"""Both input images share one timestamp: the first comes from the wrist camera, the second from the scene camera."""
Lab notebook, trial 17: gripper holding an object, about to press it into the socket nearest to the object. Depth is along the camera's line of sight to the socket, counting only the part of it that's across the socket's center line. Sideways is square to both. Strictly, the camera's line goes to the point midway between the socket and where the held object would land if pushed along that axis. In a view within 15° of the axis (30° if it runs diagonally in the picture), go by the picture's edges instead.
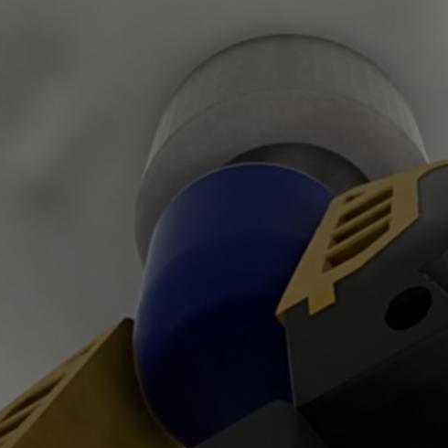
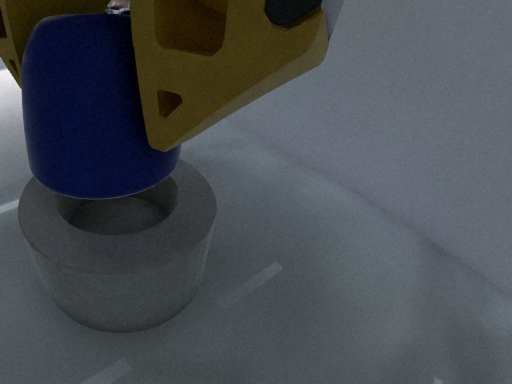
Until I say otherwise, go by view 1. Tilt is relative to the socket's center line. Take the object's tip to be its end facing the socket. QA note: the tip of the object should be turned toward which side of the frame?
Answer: Right

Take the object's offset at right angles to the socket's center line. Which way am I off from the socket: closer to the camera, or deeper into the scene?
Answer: Closer to the camera.

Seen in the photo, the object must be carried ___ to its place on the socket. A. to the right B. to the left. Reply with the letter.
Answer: A

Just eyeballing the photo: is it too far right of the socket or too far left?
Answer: It's too far left.
